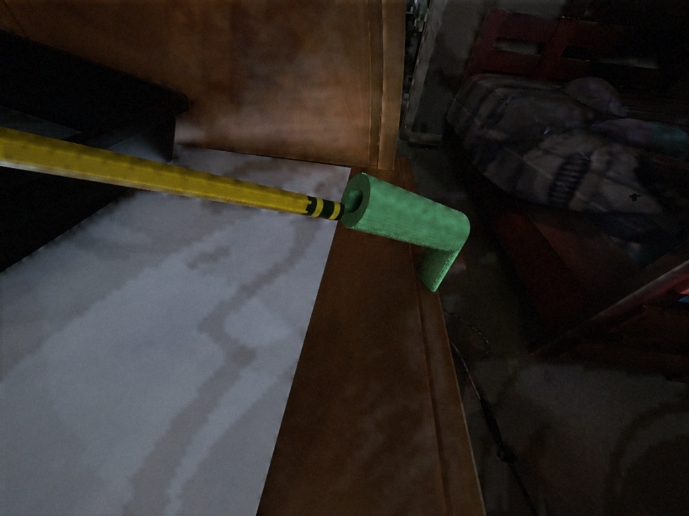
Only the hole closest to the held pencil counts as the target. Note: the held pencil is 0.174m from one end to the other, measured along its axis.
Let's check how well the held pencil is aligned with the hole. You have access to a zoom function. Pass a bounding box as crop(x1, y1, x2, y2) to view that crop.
crop(260, 140, 390, 270)
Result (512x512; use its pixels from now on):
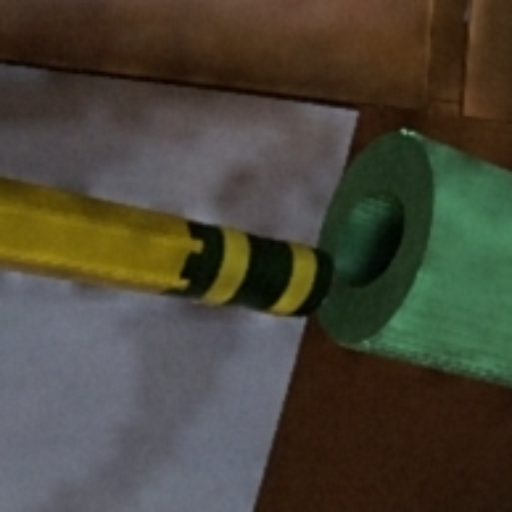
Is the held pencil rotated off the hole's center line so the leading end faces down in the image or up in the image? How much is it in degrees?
Up, 3.6 degrees
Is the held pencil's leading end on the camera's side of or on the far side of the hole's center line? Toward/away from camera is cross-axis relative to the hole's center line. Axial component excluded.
Far side
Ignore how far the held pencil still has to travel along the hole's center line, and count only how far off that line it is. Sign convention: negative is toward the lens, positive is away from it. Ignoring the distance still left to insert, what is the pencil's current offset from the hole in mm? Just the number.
3
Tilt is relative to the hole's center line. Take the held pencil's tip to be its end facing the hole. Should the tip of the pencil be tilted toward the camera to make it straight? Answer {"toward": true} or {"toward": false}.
{"toward": true}
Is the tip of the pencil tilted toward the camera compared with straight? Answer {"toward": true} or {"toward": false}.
{"toward": false}
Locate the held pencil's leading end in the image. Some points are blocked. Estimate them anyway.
(319, 283)
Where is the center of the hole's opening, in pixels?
(368, 239)
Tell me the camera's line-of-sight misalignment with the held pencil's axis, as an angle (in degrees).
55.4 degrees
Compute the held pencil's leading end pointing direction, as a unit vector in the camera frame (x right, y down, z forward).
[0.80, 0.04, 0.60]
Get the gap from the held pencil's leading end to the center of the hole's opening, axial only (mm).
2 mm
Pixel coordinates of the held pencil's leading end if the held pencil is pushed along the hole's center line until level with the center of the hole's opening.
(339, 288)
